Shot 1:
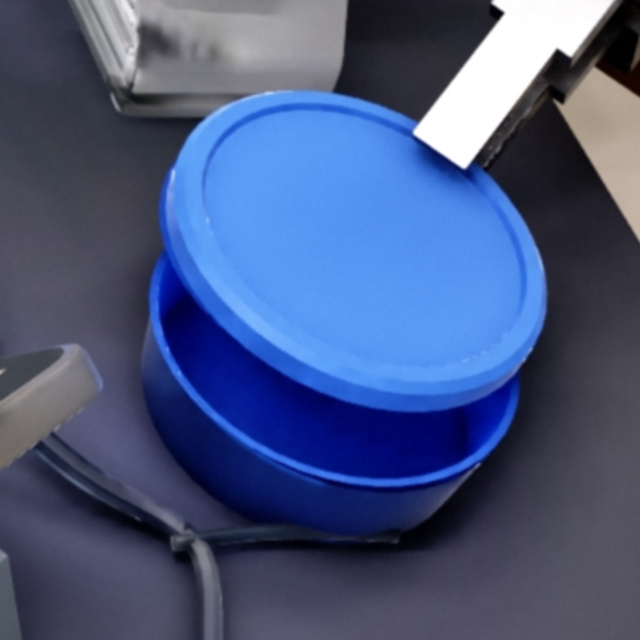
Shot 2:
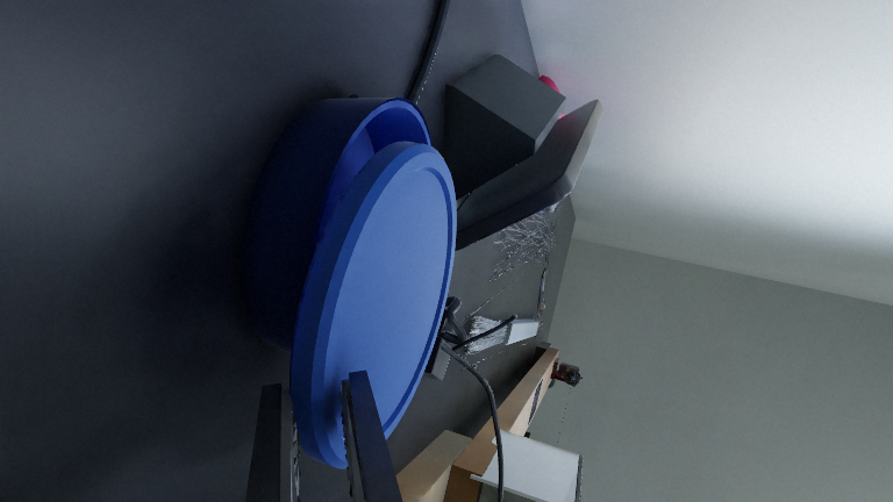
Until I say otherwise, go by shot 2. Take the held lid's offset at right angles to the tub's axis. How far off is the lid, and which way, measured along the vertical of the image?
19.2 mm toward the bottom

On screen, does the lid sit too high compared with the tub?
No

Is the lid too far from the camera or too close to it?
Too close to the camera, by 8.3 mm.

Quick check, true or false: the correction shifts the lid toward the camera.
False
